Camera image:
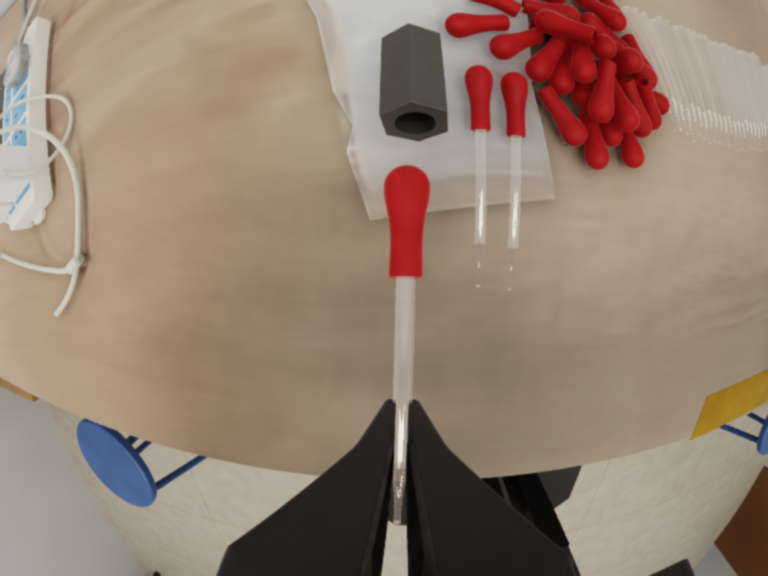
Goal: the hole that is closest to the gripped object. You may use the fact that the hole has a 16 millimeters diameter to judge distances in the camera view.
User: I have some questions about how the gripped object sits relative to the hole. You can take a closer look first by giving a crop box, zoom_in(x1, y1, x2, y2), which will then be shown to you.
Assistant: zoom_in(210, 20, 520, 330)
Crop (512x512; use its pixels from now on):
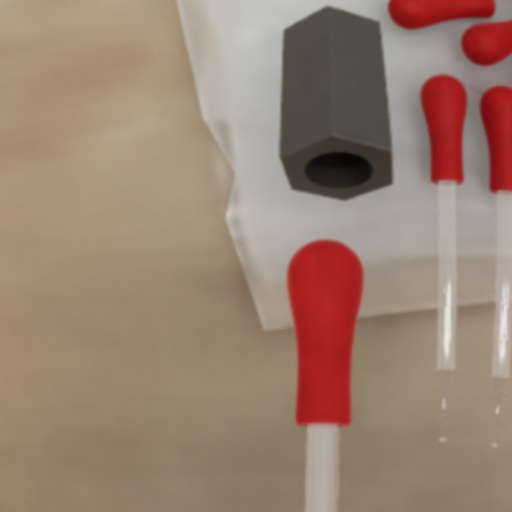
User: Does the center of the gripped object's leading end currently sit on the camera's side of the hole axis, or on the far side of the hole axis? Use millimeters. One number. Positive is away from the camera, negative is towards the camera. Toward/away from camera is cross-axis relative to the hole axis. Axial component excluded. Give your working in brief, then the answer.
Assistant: Leading end at (325,243), hole at (338,171)
Gap along the axis ≈ 24.1 mm
Pushed straight in, it lands at (324,148)
Its miss has a component of 22.8 px towards the camera
Scale that way ≈ 2.39 px/mm
Offset = 22.8 / 2.39 = 9.5 mm
Answer: -9.5
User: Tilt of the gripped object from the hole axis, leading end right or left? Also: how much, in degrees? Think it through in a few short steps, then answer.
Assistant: Leading end at (325,243)
50 mm back along its center line: (321,492)
If it were straight, that would be at (324,492)
The difference has a component of 2.9 px left
At about 5.36 px/mm, that's 2.9 / 5.36 = 0.5 mm
Its rear end leans asin(0.5 / 50) = 1° that way, so its leading end points right
Answer: right, 1 degree
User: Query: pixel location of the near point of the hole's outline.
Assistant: (338,152)
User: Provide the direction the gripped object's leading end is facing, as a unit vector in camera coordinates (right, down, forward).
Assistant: [0.03, -1.00, 0.09]
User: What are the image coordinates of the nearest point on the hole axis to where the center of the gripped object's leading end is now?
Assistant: (340,261)
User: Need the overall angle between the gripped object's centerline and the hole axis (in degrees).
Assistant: 1 degree
